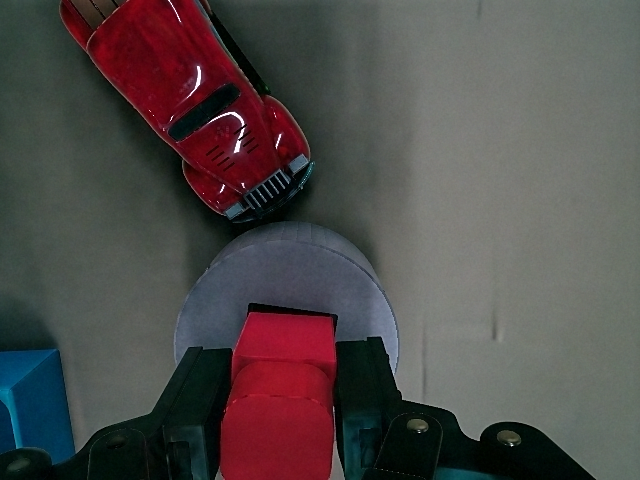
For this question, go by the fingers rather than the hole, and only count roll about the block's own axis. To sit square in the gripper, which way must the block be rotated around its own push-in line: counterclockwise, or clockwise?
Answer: It must be rotated counterclockwise, by 7 degrees.

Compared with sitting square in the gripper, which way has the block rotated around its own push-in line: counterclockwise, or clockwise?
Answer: It has rotated clockwise, by 7 degrees.

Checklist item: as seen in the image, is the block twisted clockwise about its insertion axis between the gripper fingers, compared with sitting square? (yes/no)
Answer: Yes

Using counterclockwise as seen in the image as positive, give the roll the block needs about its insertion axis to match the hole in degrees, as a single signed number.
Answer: -5

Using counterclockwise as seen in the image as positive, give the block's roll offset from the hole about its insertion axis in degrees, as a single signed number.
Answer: 5

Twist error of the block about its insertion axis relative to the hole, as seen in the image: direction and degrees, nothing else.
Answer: counterclockwise 5°
